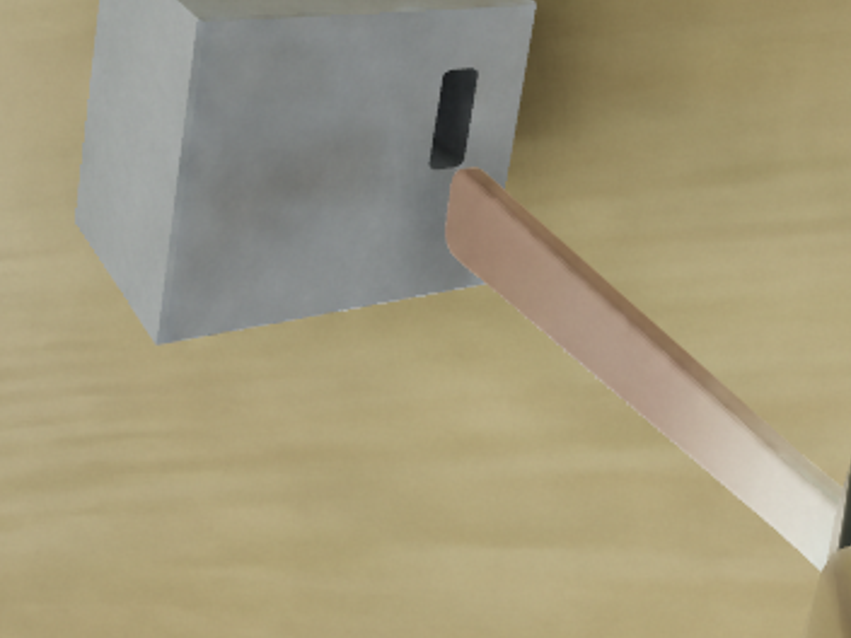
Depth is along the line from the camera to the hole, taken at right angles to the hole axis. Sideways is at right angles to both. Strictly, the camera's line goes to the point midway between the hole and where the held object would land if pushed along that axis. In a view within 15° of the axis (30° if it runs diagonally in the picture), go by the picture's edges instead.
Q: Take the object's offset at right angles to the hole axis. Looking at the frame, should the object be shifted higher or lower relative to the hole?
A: Higher

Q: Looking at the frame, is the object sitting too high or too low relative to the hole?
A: Too low

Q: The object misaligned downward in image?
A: Yes

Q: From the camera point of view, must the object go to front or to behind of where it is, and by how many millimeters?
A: To behind, 4 mm

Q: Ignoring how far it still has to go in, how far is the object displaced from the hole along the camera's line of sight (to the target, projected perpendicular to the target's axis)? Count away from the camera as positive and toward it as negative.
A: -4 mm

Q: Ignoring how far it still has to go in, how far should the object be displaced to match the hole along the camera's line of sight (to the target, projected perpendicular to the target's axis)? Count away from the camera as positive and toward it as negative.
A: +4 mm
